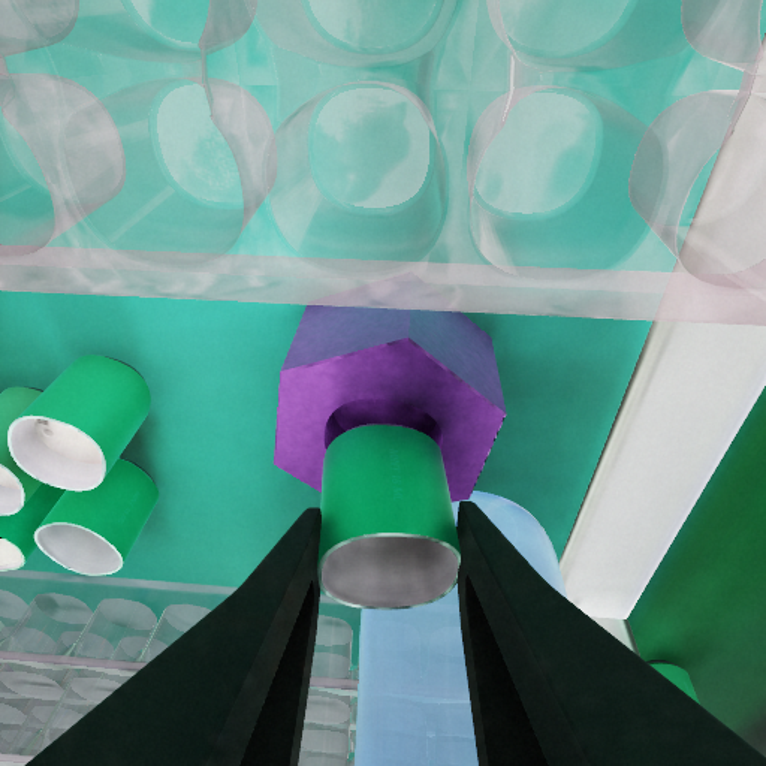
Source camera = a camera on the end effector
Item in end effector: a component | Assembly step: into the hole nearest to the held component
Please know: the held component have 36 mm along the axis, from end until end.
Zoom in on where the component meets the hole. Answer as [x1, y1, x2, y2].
[190, 390, 470, 670]
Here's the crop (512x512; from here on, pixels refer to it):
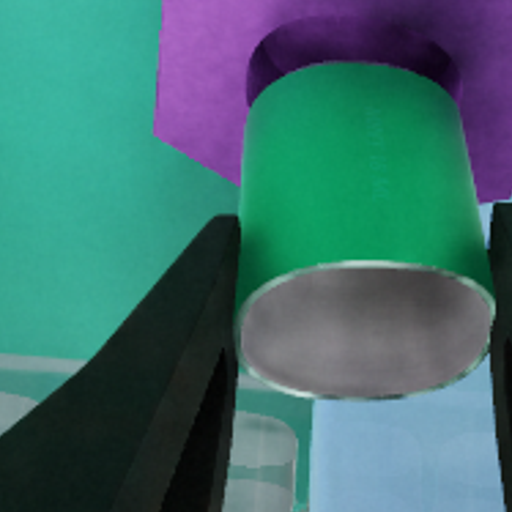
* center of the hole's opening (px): x=352, y=94
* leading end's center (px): x=351, y=115
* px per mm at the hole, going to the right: 6.8
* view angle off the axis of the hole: 43°
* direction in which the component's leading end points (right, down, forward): [-0.05, -0.61, 0.79]
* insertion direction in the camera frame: [0.07, -0.60, 0.80]
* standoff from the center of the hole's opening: 2.7 mm
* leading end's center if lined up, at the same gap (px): x=351, y=107
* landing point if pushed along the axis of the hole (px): x=352, y=102

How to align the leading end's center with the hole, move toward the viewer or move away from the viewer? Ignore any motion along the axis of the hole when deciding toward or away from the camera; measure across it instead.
toward

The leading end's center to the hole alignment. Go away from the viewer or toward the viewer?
toward

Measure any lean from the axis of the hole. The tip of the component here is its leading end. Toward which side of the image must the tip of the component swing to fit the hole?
Right
